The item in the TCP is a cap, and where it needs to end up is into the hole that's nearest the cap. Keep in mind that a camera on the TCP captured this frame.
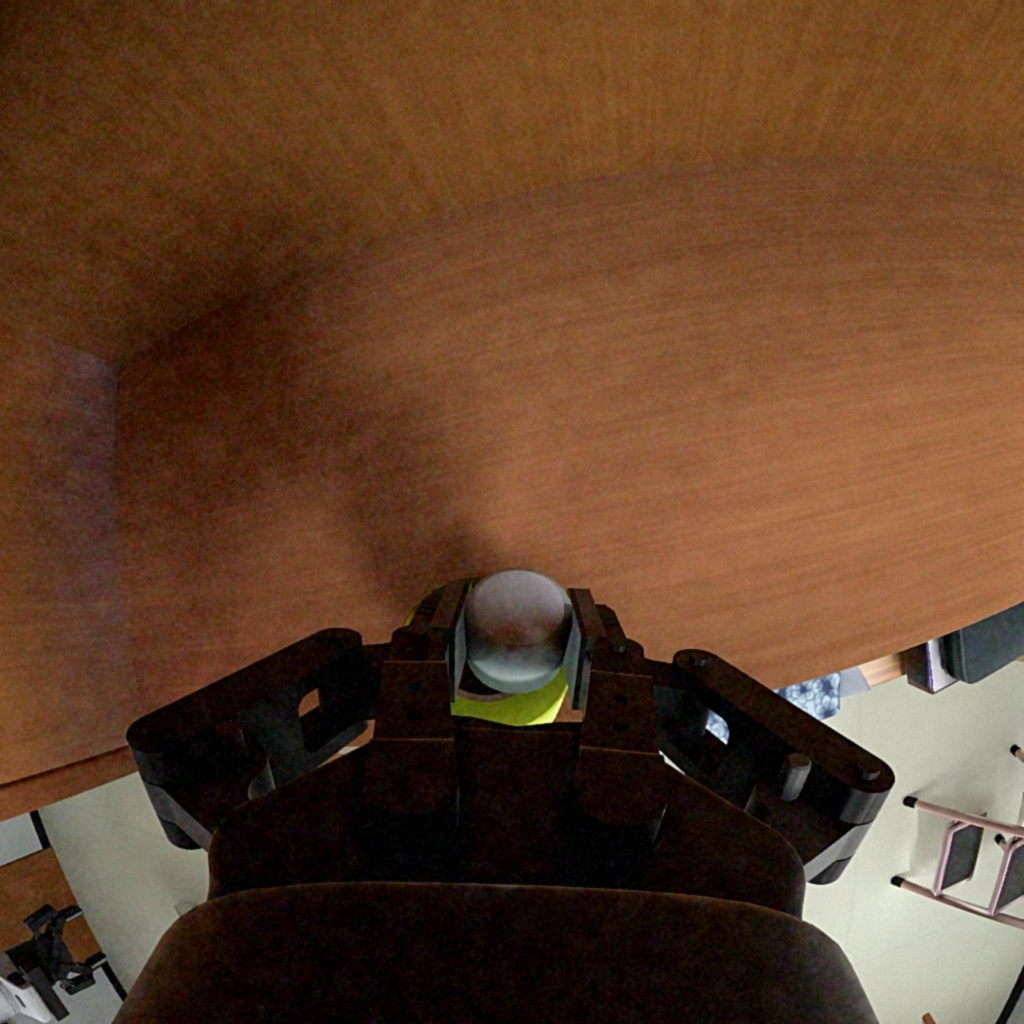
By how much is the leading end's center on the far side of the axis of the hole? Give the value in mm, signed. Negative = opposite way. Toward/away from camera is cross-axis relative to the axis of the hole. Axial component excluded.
-1
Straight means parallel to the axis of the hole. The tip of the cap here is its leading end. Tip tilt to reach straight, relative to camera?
5° away from the camera.
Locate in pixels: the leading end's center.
[515, 649]
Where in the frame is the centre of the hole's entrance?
[485, 649]
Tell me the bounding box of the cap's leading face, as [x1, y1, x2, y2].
[465, 608, 564, 693]
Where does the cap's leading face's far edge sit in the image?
[516, 608]
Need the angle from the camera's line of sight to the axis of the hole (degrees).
25 deg
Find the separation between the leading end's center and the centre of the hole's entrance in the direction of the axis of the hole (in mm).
4 mm
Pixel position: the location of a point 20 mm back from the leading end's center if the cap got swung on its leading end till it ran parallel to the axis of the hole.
[518, 619]
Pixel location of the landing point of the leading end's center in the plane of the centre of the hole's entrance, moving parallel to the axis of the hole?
[514, 654]
